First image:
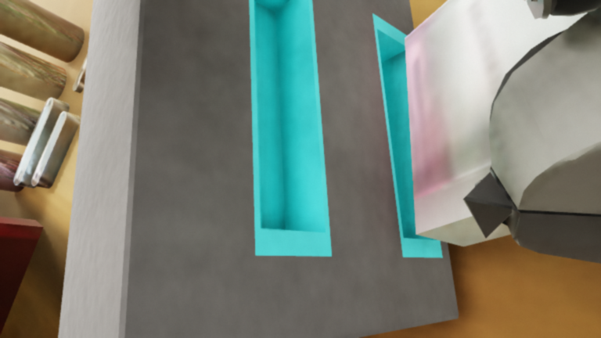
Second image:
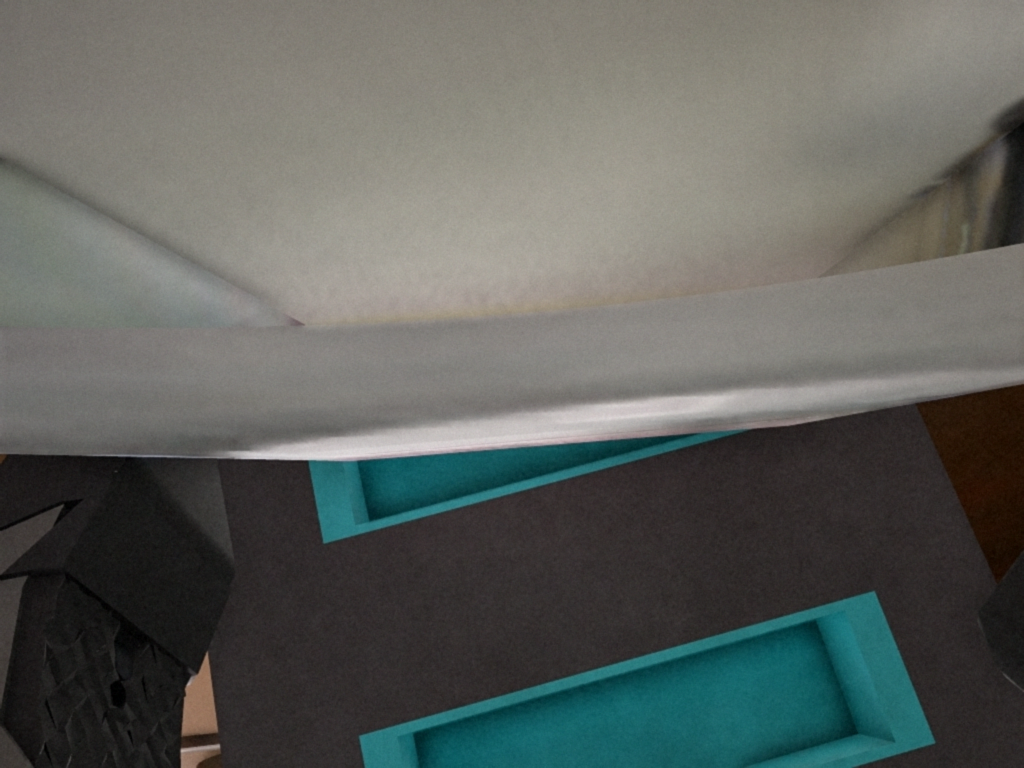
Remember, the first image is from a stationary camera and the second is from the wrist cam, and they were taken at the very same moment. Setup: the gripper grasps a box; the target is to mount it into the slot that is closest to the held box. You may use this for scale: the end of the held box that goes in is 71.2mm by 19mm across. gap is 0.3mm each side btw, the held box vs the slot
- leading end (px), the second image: (562, 385)
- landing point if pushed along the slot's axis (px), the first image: (411, 140)
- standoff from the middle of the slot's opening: 8 mm
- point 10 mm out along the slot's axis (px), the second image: (550, 397)
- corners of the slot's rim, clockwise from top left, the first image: (376, 28), (408, 48), (437, 240), (403, 237)
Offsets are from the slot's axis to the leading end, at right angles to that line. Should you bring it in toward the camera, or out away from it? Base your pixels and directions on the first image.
In toward the camera
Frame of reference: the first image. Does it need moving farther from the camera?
No.
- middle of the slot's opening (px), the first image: (406, 131)
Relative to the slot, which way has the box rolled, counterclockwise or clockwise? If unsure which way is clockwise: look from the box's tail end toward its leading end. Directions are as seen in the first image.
clockwise
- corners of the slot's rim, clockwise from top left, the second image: (333, 415), (729, 312), (769, 415), (355, 525)
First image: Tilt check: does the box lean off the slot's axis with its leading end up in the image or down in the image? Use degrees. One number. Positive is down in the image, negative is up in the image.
+9
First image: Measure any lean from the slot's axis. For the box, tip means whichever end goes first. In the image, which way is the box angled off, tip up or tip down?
Tip down
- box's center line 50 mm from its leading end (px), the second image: (571, 335)
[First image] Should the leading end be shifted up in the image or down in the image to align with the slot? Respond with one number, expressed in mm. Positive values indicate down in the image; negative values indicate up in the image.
-3
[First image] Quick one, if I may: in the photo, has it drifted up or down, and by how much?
Down, 3 mm
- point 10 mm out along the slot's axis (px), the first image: (433, 121)
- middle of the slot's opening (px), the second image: (549, 415)
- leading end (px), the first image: (431, 133)
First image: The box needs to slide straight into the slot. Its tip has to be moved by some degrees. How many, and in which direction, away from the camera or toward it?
10 degrees, toward the camera.
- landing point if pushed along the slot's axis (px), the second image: (561, 399)
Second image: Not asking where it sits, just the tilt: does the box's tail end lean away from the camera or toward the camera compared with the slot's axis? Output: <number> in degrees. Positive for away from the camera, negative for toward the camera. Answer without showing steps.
-13
